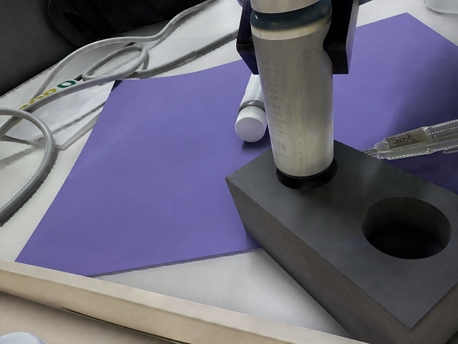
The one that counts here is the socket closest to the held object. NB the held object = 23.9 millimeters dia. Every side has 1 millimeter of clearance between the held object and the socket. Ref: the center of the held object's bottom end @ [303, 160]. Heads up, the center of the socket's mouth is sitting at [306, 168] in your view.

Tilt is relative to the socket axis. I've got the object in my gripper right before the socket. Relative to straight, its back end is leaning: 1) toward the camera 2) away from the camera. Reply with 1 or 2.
1
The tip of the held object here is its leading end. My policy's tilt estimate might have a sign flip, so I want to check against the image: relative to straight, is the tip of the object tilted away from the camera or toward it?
The tip is tilted away from the camera.
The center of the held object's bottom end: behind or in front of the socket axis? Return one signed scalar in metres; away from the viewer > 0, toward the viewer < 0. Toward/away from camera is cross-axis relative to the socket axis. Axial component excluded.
-0.0004
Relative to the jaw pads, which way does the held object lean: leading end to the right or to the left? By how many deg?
right, 1°
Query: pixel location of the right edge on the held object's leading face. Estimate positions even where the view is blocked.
[332, 156]
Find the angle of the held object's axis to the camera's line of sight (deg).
46°
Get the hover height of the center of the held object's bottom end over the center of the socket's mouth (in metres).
0.0049 m
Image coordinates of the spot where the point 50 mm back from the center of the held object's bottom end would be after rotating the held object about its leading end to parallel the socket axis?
[281, 42]
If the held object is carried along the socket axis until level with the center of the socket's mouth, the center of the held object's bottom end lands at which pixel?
[305, 169]
